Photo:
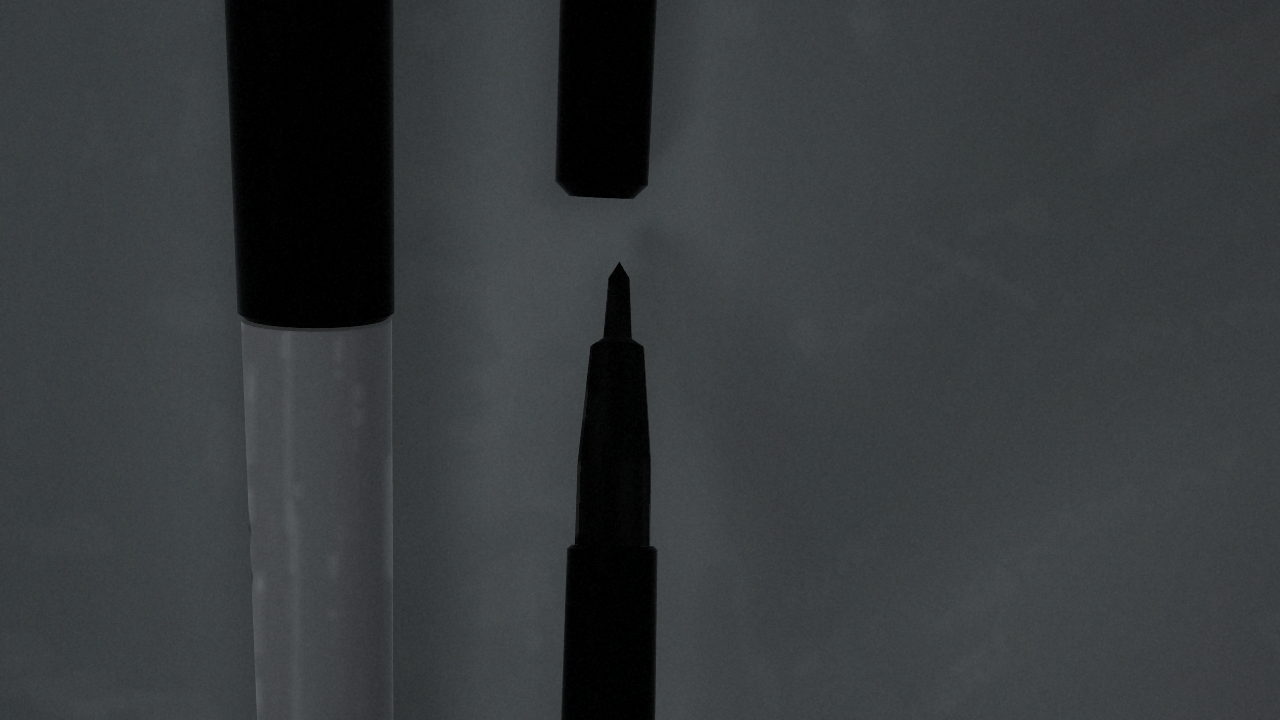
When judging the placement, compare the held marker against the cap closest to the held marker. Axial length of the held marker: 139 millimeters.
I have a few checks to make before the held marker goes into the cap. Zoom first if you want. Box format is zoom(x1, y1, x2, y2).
zoom(390, 100, 830, 540)
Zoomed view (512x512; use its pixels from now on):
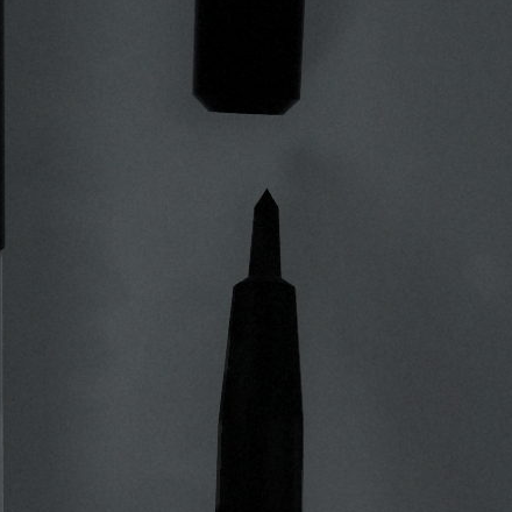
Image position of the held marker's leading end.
[266, 188]
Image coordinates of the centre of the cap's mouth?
[245, 112]
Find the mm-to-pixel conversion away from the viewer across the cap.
0.2
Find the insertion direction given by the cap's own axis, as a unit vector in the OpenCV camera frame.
[0.05, -0.98, -0.21]
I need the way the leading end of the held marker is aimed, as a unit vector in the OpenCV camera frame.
[0.02, -0.98, 0.21]
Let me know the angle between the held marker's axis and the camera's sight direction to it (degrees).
72 degrees
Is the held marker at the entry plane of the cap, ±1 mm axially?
no
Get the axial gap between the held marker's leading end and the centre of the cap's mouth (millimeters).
7 mm
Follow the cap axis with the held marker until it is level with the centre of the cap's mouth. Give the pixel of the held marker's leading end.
[270, 113]
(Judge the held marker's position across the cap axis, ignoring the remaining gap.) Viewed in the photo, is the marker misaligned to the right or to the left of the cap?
Right
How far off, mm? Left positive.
-2 mm
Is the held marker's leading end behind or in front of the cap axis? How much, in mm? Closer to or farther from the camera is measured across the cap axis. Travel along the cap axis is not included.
Can't tell exactly from this view: somewhere between 14 mm in front and 6 mm behind. I'd look again from closer, or from another side.
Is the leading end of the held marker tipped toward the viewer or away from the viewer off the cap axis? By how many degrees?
away, 24 degrees
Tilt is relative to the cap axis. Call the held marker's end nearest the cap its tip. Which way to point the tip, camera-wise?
Toward the camera.
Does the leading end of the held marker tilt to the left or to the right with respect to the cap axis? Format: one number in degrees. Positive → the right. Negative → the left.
-1
